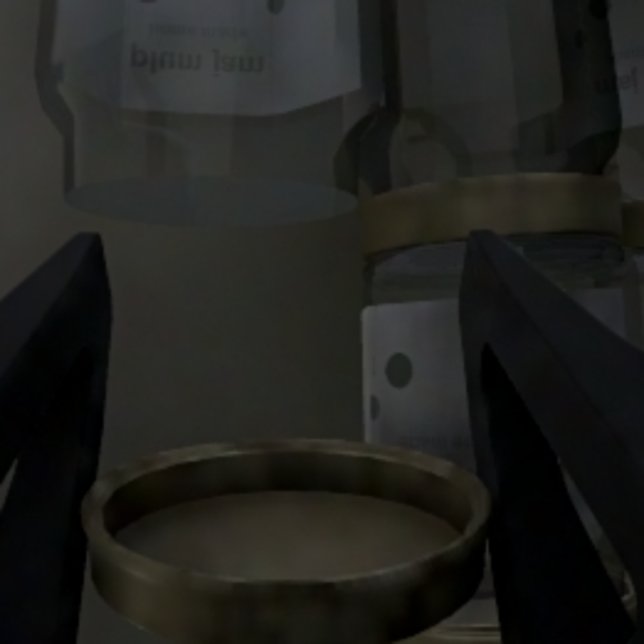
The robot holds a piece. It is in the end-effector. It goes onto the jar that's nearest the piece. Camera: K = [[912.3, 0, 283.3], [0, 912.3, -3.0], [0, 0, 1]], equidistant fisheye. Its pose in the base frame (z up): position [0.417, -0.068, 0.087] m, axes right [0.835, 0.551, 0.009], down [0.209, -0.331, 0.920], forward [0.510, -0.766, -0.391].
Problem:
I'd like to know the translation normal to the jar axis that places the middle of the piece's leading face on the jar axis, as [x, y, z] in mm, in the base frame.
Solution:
[-0.2, -18.2, 0.0]
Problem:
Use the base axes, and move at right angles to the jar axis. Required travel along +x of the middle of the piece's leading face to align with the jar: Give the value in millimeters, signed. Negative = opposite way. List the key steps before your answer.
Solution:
Move right ≈ -9.6 mm, along [0.86, 0.52, 0.00]
Move to the far side ≈ 15.5 mm, along [0.52, -0.86, 0.00]
x: -9.6 × 0.86 + 15.5 × 0.52 = -0.2 mm
Answer: -0.2
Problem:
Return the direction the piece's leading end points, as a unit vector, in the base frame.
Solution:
[-0.12, 0.19, -0.97]
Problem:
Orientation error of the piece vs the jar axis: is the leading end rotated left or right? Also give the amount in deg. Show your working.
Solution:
Leading end at x=286, y=496
10 mm back along its center line: x=287, y=569
If it were straight, that would be at x=287, y=575
The difference has a component of 0.9 px right
At about 8.48 px/mm, that's 0.9 / 8.48 = 0.1 mm
Its rear end leans asin(0.1 / 10) = 1° that way, so its leading end points left
Answer: 1 deg left
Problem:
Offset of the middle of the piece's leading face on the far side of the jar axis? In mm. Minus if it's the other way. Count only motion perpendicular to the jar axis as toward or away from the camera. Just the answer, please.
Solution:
-15.5
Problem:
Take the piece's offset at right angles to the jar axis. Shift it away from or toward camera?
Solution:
Away
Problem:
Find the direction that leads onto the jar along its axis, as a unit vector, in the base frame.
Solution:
[0.00, 0.00, -1.00]
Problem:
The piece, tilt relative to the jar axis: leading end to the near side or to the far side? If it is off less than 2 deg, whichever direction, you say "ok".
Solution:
Near side
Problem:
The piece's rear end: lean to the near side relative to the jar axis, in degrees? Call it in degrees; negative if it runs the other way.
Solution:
-13
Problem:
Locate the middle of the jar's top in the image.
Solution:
x=210, y=206
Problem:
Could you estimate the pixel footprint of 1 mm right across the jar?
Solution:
7.2
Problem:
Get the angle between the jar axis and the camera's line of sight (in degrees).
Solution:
80
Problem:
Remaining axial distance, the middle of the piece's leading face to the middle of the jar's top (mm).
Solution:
38.2 mm
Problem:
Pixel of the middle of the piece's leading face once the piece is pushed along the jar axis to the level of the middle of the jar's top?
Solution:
x=284, y=185
